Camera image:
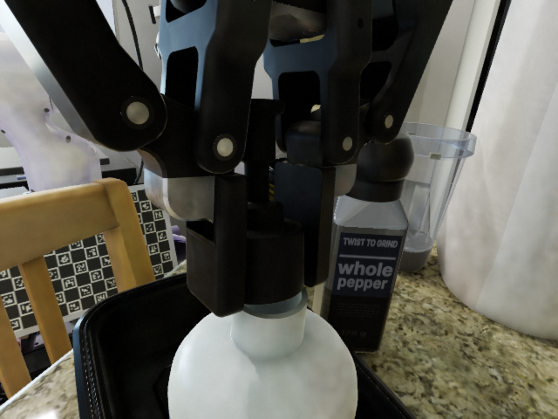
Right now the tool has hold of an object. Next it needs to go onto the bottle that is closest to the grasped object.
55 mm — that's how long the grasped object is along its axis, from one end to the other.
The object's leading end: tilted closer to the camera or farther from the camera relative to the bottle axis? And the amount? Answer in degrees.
closer, 11°
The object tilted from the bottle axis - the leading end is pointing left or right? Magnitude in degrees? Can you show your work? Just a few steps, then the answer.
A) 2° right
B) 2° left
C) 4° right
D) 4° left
Leading end at (259, 284)
50 mm back along its center line: (256, 119)
If it were straight, that would be at (267, 122)
The difference has a component of 12.0 px left
At about 3.71 px/mm, that's 12.0 / 3.71 = 3.2 mm
Its top leans asin(3.2 / 50) = 4° that way, so its leading end points right
So: C
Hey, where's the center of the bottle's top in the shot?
(270, 292)
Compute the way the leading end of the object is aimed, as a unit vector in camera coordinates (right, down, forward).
[0.00, 0.98, 0.21]
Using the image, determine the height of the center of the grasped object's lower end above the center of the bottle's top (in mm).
3.0 mm
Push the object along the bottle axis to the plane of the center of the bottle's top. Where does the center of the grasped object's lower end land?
(258, 292)
